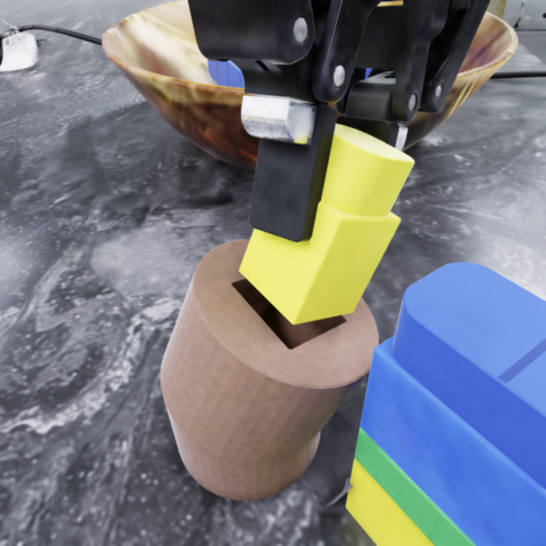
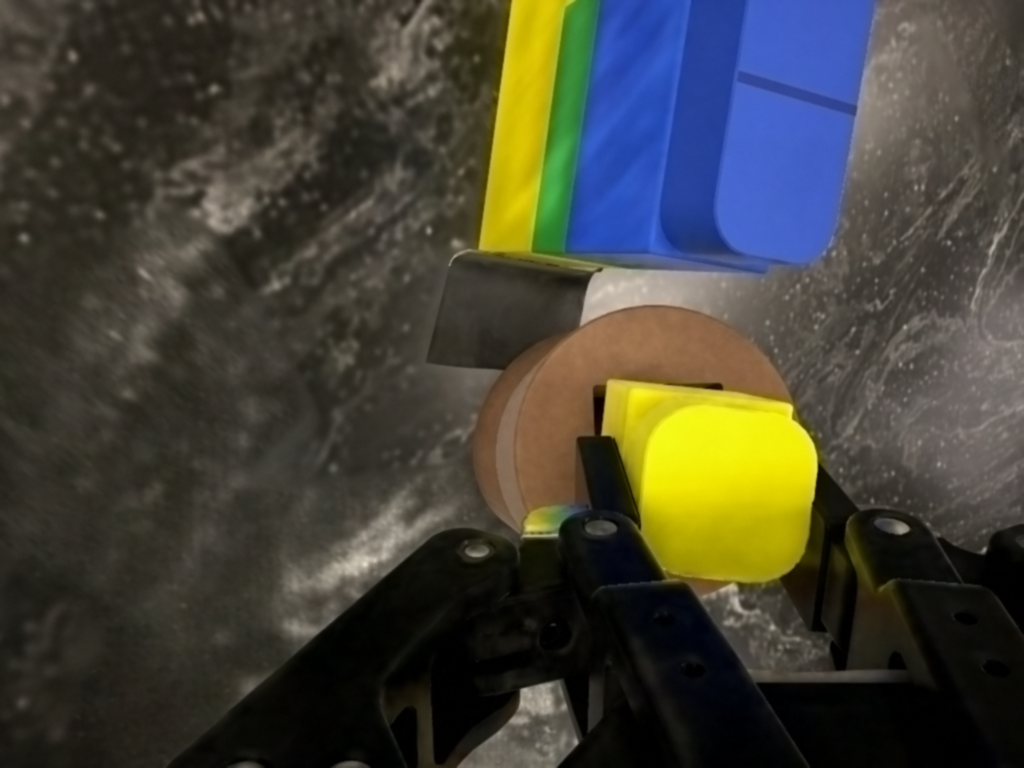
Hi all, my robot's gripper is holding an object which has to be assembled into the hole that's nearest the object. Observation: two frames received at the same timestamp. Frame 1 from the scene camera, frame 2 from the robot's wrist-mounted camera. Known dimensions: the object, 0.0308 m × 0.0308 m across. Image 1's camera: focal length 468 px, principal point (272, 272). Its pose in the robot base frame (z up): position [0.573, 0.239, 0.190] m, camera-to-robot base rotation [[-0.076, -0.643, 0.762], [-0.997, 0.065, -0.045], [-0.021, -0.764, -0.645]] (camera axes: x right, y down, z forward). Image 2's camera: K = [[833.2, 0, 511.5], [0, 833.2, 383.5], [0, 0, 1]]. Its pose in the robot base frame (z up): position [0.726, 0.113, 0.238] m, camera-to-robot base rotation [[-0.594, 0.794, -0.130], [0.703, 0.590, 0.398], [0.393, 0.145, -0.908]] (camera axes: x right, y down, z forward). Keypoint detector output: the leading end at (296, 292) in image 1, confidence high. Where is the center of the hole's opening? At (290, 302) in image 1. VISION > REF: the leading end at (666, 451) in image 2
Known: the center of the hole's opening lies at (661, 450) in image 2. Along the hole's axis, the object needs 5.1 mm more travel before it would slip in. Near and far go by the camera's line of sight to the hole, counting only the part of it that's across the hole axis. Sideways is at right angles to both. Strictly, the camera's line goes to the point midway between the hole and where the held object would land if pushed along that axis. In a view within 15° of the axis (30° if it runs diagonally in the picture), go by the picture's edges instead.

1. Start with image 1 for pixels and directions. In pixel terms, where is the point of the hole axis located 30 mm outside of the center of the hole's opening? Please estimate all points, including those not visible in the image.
(327, 238)
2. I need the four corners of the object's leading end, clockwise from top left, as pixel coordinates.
(237, 270), (299, 265), (353, 313), (292, 325)
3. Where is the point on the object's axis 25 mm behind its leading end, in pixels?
(323, 229)
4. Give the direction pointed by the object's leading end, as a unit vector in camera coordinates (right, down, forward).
[-0.34, 0.83, 0.44]
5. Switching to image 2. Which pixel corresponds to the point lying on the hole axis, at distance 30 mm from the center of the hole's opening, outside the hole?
(702, 446)
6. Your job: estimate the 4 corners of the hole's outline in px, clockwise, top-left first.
(592, 385), (722, 382), (729, 516), (597, 520)
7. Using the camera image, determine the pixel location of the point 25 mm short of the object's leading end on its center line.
(688, 467)
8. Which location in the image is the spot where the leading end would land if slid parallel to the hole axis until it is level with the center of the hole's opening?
(660, 452)
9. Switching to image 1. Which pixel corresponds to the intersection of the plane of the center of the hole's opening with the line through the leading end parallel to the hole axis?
(290, 301)
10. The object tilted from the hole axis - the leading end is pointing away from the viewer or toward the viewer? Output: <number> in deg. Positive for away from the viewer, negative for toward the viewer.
-9
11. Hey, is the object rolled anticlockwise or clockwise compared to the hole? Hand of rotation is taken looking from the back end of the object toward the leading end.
clockwise
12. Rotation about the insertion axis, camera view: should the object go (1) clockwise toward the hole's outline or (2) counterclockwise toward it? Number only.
2
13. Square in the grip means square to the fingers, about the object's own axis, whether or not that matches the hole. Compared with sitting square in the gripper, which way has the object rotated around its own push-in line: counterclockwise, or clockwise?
It has rotated clockwise, by 6 degrees.
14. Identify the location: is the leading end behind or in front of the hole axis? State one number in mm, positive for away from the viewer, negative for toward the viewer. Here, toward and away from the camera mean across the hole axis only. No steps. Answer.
+0.4
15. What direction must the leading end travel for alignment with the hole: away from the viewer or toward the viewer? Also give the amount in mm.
toward, 0.4 mm
